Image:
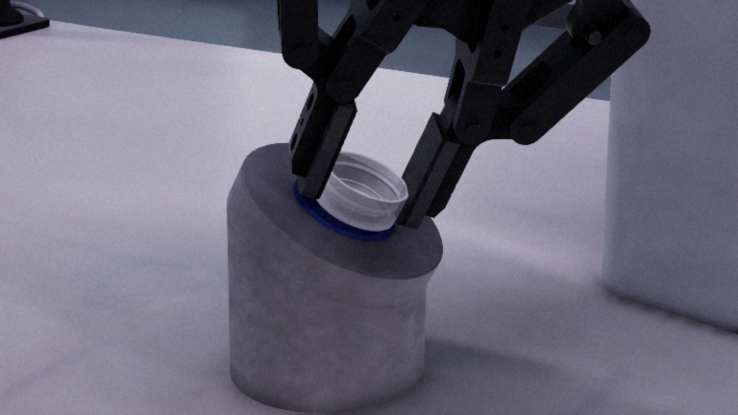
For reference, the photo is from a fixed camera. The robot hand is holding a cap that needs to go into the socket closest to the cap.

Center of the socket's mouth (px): (344, 206)
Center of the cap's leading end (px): (353, 206)
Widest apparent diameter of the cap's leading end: 88 px
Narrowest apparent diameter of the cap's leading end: 38 px
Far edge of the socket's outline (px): (354, 188)
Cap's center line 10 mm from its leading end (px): (364, 183)
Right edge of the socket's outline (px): (384, 227)
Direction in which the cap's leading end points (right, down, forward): [-0.39, 0.82, 0.43]
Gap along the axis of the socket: 2.4 mm
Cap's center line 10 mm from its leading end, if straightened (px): (364, 183)
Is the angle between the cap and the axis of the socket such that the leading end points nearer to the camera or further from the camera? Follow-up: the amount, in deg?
2° nearer
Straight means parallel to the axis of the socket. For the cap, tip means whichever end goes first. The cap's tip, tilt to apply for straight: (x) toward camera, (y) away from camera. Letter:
y
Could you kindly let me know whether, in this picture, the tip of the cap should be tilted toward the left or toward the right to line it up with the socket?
The tip should be tilted toward the left.
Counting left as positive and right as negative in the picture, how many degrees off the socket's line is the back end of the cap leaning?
2°
